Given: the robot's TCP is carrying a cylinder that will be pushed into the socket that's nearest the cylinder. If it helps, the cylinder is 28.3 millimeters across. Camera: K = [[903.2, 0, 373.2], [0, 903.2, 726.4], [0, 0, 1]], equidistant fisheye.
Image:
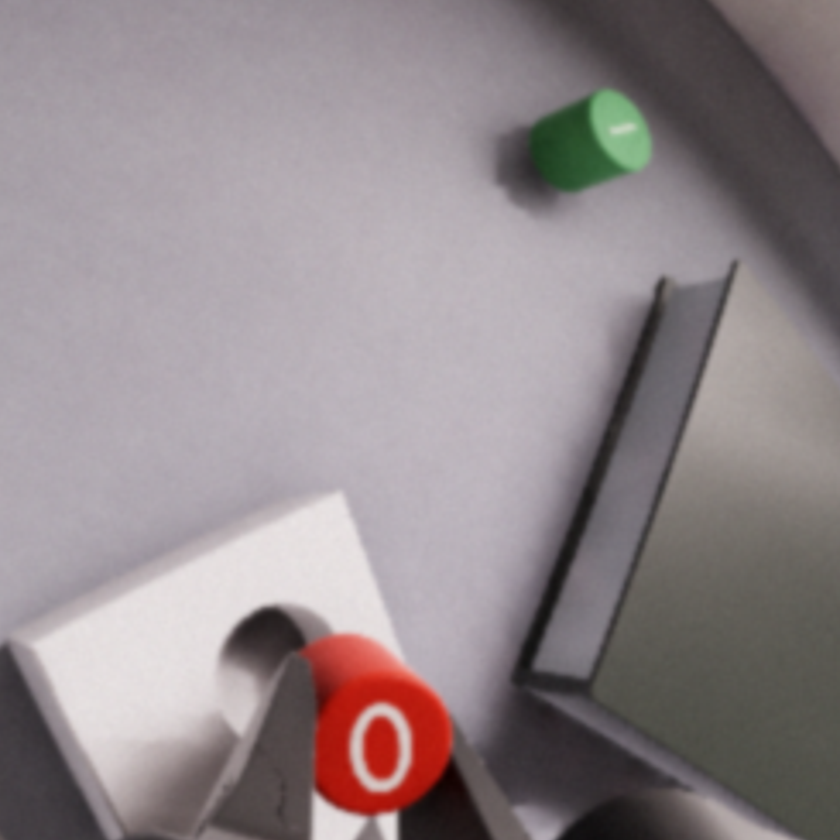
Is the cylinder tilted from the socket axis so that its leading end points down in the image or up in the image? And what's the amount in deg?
15° up
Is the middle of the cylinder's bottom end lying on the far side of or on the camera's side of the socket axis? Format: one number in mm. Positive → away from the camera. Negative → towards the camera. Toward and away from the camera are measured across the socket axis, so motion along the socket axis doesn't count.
7
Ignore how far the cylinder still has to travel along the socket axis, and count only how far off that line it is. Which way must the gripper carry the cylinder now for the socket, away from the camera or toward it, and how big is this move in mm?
Toward the camera, 7 mm.
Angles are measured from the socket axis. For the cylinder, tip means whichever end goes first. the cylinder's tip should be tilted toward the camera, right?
yes
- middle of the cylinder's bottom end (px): (340, 697)
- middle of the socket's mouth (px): (282, 676)
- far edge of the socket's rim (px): (342, 691)
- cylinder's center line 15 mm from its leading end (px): (360, 722)
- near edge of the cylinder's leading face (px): (277, 678)
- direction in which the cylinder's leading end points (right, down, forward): [-0.29, -0.36, 0.89]
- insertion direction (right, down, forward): [-0.54, -0.16, 0.83]
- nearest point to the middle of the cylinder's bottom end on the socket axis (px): (312, 683)
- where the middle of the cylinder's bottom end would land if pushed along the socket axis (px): (308, 689)
